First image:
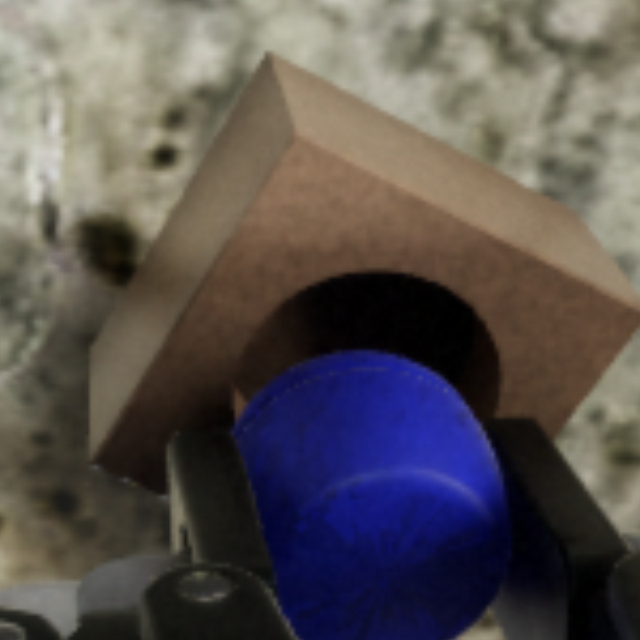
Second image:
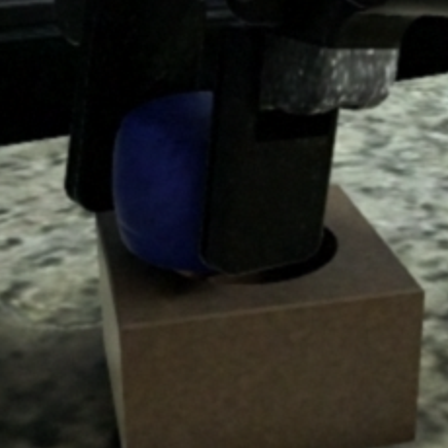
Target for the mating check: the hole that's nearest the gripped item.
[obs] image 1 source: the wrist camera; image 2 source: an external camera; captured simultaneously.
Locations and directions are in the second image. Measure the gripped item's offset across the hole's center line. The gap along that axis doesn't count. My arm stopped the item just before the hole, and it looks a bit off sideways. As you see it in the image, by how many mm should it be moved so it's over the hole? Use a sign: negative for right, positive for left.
-7 mm

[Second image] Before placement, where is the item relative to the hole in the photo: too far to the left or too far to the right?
It's too far to the left.

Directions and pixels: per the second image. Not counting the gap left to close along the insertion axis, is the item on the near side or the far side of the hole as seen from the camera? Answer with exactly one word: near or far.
near

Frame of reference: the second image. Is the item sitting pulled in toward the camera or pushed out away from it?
Pulled in toward the camera, 2 mm.

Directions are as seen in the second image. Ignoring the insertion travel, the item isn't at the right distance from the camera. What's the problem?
It's too close to the camera.
